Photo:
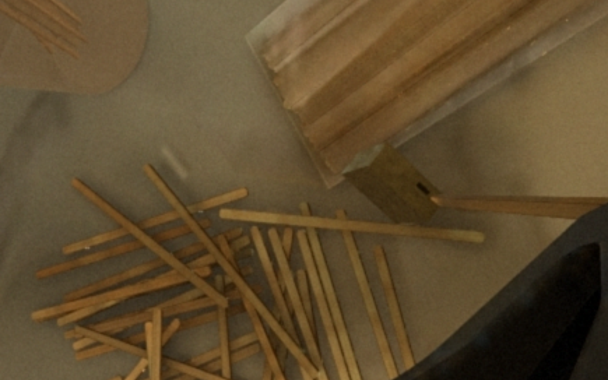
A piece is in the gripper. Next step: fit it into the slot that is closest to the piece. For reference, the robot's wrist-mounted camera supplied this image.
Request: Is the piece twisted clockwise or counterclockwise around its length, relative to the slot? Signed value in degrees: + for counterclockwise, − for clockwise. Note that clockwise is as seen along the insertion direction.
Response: 0

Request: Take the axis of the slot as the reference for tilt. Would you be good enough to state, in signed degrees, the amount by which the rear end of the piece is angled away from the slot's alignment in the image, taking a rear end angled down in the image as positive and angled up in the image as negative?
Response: +2°

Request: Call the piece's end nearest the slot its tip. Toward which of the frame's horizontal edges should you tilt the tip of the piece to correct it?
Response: Toward the bottom edge

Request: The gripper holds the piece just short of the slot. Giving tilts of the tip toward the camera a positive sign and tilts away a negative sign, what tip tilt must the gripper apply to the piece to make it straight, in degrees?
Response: +13°

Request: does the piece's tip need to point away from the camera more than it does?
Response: no

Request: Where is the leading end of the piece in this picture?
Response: (435, 200)

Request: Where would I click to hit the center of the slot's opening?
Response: (423, 188)

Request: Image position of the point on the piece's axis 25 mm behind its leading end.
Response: (456, 201)

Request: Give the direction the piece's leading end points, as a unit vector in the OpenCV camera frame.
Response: [-0.16, -0.04, 0.99]

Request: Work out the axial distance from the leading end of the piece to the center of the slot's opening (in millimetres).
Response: 10 mm

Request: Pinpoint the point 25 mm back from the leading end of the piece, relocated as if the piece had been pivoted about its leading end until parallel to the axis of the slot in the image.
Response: (472, 196)

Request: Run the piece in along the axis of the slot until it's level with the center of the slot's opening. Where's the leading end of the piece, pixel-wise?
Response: (423, 201)
